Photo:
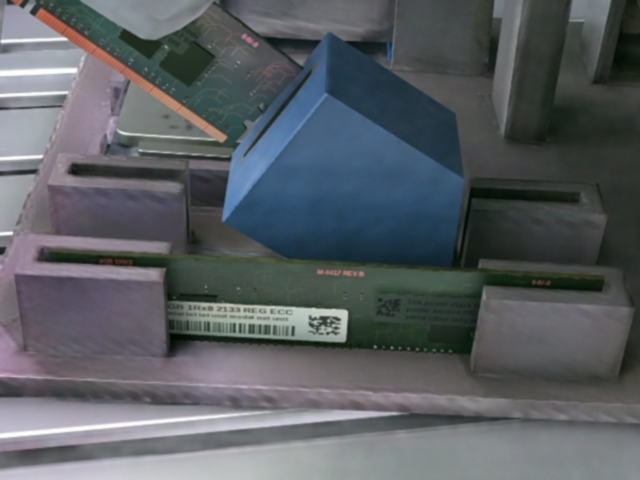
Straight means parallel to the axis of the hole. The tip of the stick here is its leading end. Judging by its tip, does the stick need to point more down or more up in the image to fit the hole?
up
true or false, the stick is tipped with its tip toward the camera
false
